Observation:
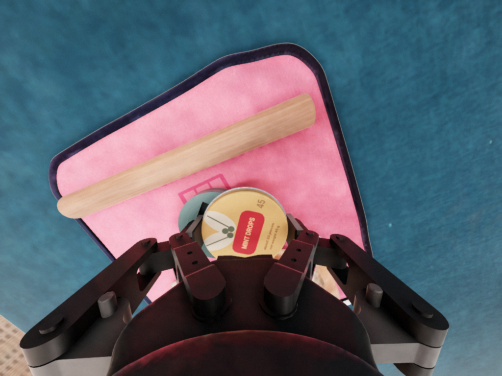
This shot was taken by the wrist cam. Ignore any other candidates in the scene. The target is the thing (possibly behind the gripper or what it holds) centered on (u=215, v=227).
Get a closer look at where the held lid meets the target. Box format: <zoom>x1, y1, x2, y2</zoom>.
<zoom>100, 70, 340, 310</zoom>
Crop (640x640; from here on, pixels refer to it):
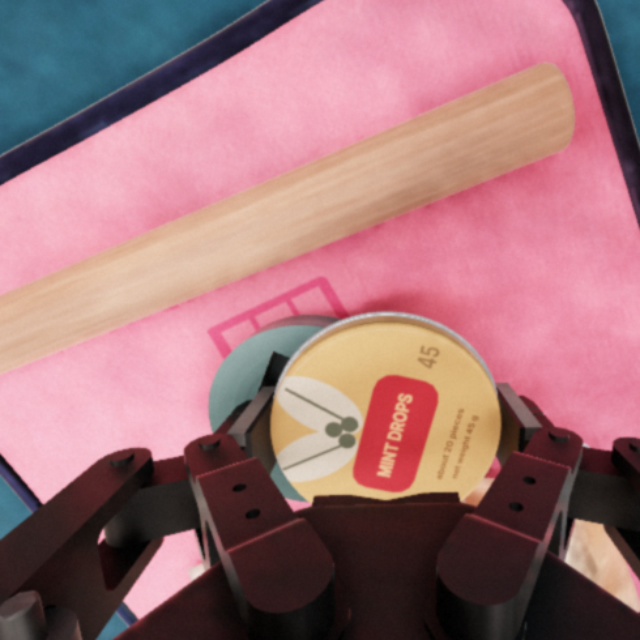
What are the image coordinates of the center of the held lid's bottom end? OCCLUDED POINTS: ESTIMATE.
[386, 419]
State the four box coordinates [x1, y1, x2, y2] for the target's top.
[208, 324, 409, 502]
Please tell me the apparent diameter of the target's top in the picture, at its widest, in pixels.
202 px
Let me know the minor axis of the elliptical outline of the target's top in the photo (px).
173 px
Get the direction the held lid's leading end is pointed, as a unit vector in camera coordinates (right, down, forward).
[-0.04, -0.27, 0.96]
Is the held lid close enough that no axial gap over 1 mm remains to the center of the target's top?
no
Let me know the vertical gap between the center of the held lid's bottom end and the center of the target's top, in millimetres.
7 mm
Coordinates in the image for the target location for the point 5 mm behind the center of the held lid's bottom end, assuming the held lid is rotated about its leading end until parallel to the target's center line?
[386, 428]
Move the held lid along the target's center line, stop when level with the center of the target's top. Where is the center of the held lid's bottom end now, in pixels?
[388, 409]
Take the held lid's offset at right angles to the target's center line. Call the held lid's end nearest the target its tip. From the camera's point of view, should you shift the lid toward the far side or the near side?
The far side
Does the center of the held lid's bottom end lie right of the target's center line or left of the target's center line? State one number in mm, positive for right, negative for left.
27
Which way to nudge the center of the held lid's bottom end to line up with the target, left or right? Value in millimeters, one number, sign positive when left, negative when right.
27
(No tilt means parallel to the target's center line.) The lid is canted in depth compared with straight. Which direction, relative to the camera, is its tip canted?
Away from the camera
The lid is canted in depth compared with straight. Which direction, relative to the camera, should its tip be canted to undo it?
Toward the camera
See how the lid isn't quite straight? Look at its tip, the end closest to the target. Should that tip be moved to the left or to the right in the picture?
Right
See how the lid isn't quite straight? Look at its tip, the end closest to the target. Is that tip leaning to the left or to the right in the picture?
Left
